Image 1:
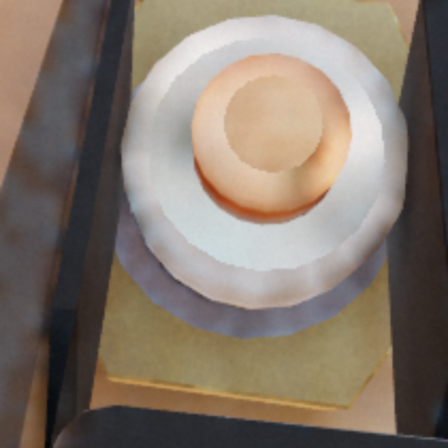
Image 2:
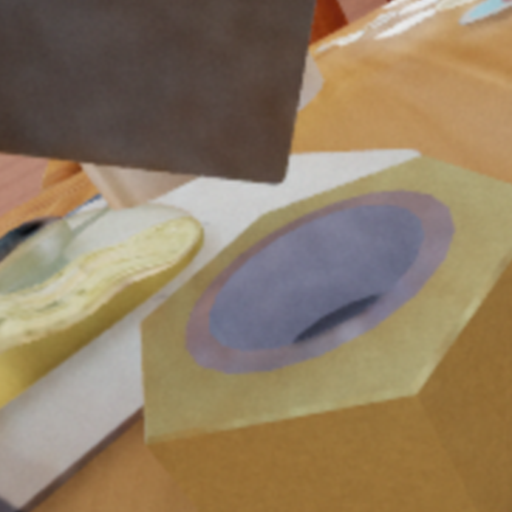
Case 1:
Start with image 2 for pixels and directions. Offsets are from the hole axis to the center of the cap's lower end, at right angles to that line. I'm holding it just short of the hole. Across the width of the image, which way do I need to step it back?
To the right.
